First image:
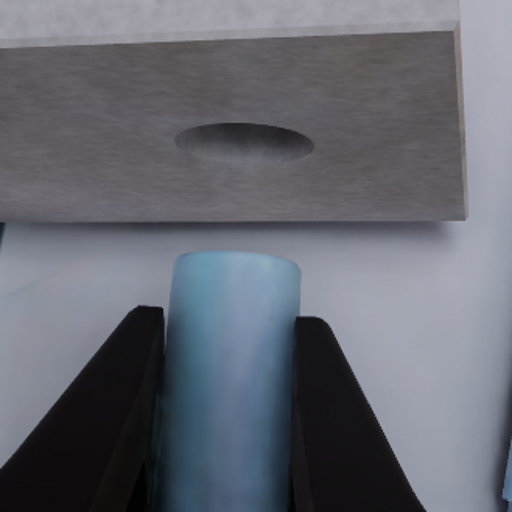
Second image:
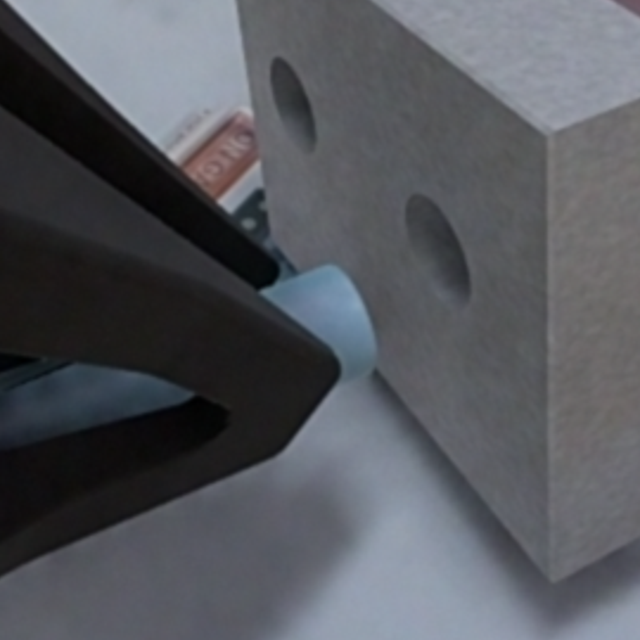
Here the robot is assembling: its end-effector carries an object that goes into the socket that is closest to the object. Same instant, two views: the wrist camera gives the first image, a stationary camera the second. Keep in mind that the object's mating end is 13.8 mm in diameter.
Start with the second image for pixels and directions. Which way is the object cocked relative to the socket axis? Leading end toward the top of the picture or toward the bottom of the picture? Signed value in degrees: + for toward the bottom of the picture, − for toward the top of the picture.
1
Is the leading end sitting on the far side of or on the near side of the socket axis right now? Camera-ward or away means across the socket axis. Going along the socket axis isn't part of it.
Far side
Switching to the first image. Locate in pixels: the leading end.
(237, 262)
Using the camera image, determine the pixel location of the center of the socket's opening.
(244, 144)
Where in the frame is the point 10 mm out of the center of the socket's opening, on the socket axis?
(240, 238)
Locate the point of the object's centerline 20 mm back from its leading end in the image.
(225, 465)
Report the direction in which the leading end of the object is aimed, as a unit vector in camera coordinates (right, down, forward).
[0.06, -0.92, 0.39]
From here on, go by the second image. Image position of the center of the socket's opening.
(436, 252)
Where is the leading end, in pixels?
(351, 317)
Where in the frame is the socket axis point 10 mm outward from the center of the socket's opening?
(363, 282)
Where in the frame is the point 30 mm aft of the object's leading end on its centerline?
(112, 416)
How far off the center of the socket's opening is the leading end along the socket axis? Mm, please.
11 mm
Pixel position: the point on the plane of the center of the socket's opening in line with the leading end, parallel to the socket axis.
(433, 282)
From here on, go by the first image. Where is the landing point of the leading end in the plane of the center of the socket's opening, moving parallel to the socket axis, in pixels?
(241, 160)
